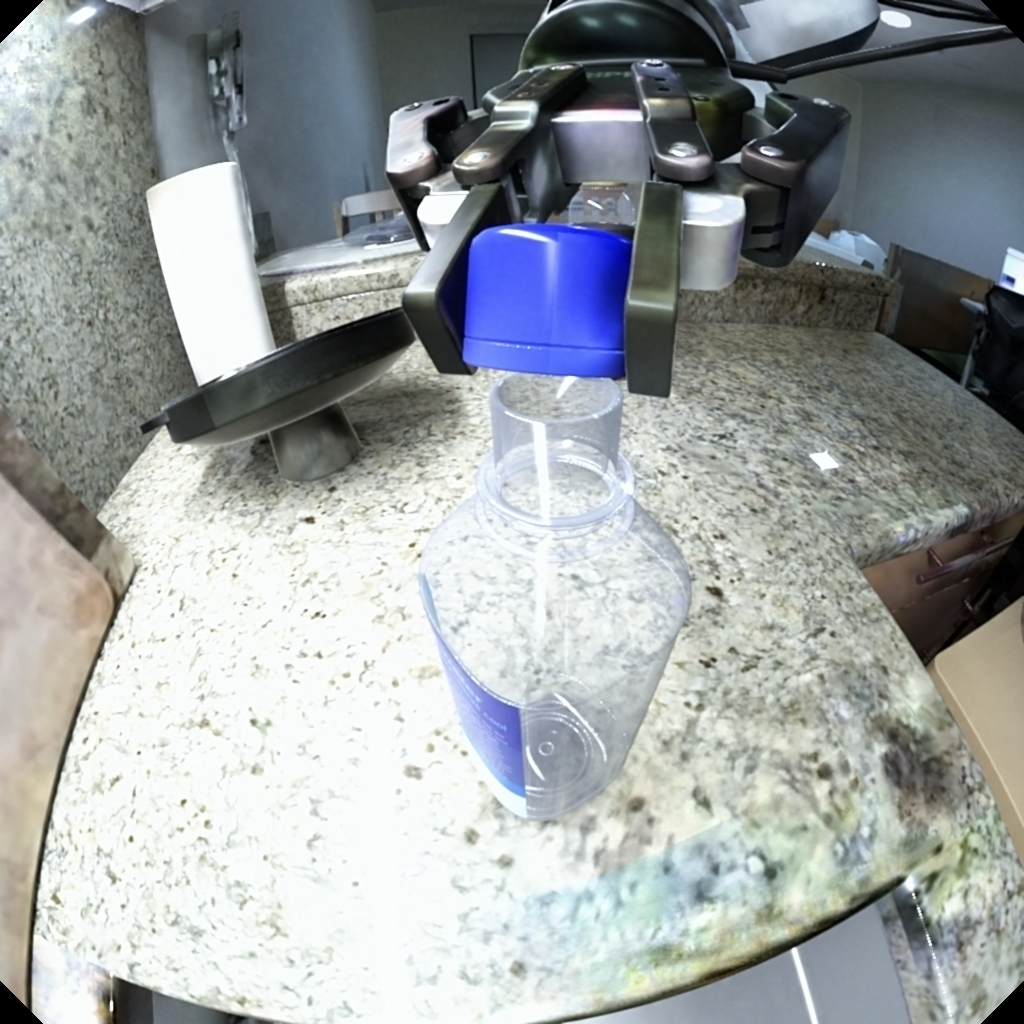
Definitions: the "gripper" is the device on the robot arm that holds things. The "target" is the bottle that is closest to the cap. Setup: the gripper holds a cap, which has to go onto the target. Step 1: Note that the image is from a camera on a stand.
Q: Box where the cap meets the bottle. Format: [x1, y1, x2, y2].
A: [400, 200, 670, 470]
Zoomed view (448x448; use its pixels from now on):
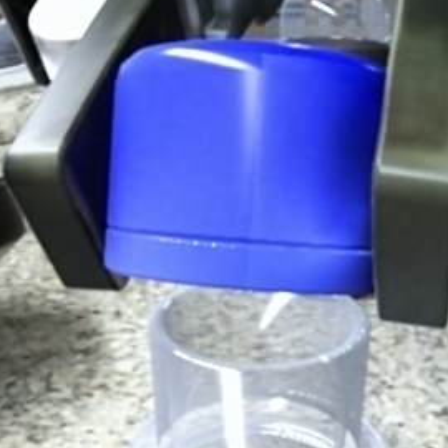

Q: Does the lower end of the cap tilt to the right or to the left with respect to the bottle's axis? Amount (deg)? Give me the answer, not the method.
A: Left, 4.2°

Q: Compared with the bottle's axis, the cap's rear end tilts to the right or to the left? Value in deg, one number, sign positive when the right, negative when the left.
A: +4.2

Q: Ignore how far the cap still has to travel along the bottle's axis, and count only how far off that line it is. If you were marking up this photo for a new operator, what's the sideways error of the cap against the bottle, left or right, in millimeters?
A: Left, 1.2 mm

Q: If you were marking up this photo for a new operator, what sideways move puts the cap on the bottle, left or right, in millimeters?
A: Right, 1.2 mm

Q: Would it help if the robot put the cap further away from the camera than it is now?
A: Yes

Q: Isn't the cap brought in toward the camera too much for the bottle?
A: Yes

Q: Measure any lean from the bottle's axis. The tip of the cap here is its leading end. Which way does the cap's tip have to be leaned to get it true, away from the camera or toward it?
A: Away

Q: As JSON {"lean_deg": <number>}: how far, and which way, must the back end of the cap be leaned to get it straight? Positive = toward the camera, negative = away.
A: {"lean_deg": 16.7}
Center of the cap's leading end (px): (248,273)
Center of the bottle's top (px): (259,317)
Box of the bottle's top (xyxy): [147, 274, 371, 372]
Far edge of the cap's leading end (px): (246,260)
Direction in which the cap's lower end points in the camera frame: [-0.05, 0.91, 0.41]
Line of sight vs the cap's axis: 83.9°
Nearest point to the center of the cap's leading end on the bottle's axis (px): (259,268)
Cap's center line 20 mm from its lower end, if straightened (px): (246,91)
